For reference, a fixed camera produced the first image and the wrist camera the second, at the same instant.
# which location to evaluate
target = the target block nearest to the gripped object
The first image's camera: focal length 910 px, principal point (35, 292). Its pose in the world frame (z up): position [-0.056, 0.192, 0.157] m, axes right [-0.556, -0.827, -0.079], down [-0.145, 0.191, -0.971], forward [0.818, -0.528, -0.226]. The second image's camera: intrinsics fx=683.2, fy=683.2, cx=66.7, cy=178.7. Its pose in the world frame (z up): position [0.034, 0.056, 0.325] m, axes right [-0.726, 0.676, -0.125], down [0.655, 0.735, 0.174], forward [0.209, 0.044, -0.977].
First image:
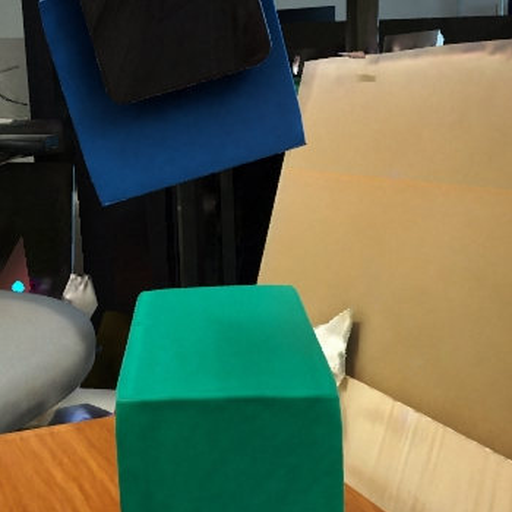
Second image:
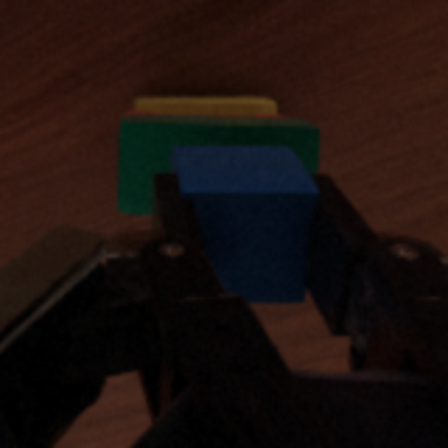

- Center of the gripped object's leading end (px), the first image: (199, 157)
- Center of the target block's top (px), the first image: (219, 329)
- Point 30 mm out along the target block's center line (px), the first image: (213, 135)
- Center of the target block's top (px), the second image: (216, 171)
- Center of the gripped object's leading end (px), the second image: (226, 196)
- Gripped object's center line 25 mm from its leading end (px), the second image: (244, 242)
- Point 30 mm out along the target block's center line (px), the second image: (226, 190)
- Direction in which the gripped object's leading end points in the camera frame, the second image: [0.05, -0.40, 0.91]
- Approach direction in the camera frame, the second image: [0.12, -0.17, 0.98]
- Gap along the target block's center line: 26.9 mm
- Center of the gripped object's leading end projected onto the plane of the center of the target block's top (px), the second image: (216, 178)
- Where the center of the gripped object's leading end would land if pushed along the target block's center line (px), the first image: (206, 330)
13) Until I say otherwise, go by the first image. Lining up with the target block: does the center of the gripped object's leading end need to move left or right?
Right
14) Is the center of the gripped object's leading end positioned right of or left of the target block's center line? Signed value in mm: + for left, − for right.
2.1
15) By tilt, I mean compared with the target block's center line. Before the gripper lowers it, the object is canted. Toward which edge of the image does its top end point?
Left
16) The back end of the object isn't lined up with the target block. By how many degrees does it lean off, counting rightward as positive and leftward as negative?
-14°
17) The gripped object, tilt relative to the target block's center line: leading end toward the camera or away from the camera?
Away
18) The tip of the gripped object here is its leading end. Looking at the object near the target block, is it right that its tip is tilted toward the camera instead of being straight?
No
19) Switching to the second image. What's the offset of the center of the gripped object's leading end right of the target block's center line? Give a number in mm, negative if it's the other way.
0.3
